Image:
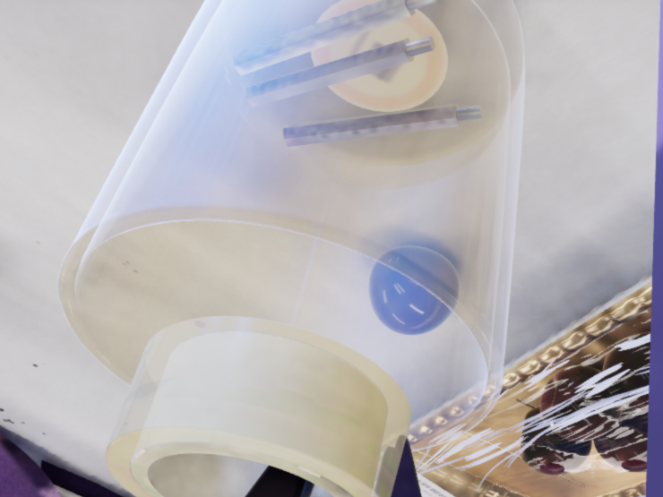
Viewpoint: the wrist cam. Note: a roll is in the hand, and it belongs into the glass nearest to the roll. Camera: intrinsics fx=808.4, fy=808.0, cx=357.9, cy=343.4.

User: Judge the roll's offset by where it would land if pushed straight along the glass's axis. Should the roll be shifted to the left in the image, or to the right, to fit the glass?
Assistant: It should be shifted to the left.
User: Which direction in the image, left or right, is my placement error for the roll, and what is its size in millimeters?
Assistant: Right, 1.4 mm
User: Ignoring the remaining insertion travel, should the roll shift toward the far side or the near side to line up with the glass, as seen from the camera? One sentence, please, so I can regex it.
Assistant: It should shift toward the far side.
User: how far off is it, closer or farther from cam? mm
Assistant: closer, 16.8 mm
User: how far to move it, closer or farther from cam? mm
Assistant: farther, 16.8 mm
